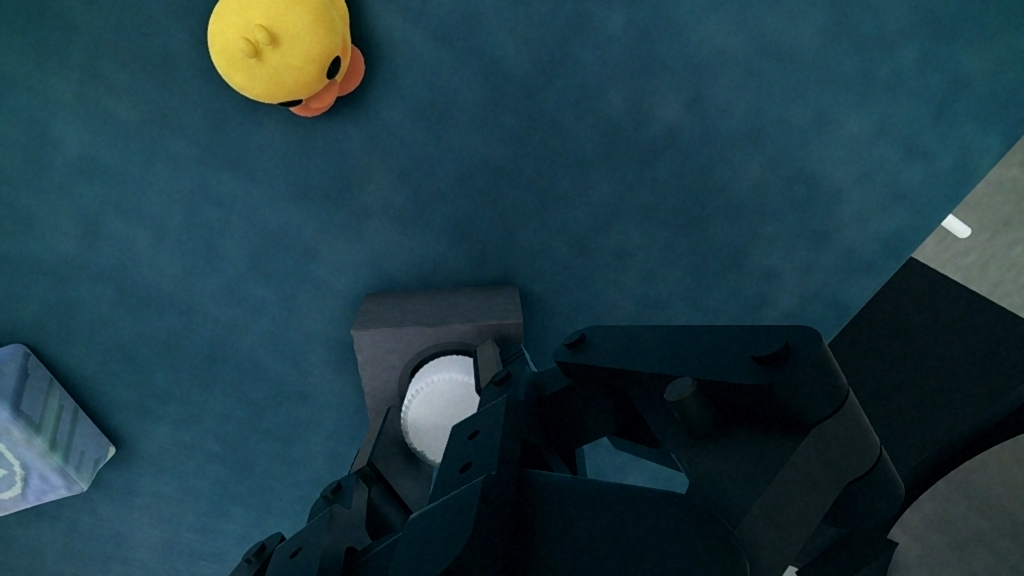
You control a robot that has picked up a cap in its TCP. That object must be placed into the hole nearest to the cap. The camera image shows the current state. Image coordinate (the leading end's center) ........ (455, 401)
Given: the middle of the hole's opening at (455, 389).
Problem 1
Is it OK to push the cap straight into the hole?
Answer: Not yet. Swing the cap's rear end 18° away from the camera, pivoting on its leading end. Then push it straight in.
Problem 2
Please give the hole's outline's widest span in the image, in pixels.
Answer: 96 px
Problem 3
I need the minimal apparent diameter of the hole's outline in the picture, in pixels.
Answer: 77 px
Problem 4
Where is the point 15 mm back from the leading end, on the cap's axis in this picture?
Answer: (453, 420)
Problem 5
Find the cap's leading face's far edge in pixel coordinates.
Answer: (452, 446)
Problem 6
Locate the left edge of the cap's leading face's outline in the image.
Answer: (406, 399)
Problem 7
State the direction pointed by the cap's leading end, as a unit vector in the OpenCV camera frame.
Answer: [-0.07, -0.15, 0.99]
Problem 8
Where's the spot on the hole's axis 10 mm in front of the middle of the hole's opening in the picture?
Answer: (453, 409)
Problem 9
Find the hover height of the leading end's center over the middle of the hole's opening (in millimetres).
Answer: 5 mm
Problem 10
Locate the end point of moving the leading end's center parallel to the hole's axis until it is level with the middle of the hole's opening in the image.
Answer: (455, 390)
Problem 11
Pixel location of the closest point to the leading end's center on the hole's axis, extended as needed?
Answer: (454, 400)
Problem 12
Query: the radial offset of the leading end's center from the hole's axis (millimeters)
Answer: 0 mm
